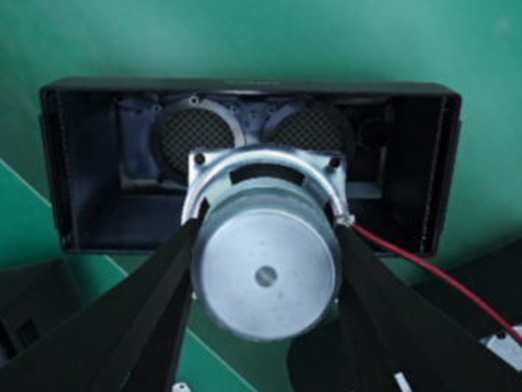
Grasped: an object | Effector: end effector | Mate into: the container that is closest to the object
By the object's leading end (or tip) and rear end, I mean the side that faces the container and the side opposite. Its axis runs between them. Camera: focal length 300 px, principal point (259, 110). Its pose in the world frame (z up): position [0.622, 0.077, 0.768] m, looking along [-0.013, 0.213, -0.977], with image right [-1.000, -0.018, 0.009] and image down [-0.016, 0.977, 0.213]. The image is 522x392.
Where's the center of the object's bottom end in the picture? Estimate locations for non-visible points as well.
(265, 223)

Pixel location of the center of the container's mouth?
(250, 178)

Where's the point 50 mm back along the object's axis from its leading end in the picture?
(266, 312)

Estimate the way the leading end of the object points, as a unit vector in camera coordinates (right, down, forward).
[0.01, -0.06, 1.00]

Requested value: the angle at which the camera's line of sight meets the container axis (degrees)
25.1°

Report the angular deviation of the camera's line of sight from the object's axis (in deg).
24.2°

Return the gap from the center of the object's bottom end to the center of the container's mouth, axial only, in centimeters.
4.00 cm

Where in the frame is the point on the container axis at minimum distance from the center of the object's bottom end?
(249, 220)

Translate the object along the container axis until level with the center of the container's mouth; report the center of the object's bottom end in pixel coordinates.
(263, 180)

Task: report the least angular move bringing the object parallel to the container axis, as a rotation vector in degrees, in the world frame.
[-9, -1, 0]

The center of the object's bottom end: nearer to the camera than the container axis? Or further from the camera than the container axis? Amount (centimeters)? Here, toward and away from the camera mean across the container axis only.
further, 0.12 cm

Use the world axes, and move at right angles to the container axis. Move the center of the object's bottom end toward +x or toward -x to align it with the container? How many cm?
+x, 0.67 cm

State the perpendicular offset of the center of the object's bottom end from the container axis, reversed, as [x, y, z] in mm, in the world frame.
[6.7, -1.1, 0.0]

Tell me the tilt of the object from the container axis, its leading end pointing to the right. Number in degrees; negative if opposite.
+1.2

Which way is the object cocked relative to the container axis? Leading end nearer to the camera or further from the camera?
further

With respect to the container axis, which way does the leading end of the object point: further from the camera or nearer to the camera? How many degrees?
further, 8.7°
